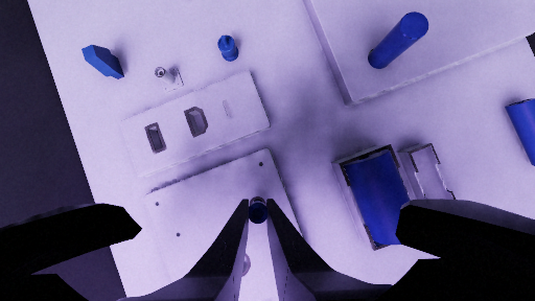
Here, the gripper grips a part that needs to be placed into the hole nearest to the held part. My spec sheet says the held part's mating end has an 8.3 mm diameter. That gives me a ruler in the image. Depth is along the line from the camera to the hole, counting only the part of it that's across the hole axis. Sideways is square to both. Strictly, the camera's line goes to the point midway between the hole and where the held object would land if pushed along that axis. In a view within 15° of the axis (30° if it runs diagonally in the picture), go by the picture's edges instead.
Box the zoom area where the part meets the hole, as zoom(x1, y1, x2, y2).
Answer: zoom(190, 160, 300, 270)
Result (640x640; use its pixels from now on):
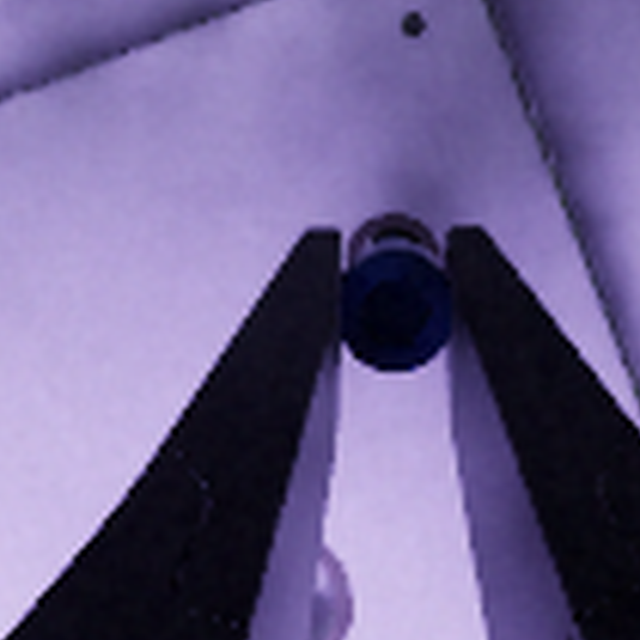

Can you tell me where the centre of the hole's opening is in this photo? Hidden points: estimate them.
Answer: (393, 259)

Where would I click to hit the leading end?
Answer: (392, 266)

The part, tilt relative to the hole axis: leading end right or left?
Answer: Left

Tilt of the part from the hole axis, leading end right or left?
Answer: Left

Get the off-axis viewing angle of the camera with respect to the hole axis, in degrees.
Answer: 16

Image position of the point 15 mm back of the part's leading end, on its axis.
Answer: (391, 288)

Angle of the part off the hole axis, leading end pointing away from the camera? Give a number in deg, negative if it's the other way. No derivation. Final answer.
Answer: 8

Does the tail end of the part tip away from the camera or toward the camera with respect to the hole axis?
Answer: Toward

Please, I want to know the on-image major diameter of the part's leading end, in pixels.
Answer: 65

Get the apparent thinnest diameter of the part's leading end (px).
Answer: 62

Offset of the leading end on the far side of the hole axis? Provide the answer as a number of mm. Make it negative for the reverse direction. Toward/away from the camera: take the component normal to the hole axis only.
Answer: -1

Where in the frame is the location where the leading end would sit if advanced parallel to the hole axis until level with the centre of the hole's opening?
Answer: (396, 256)
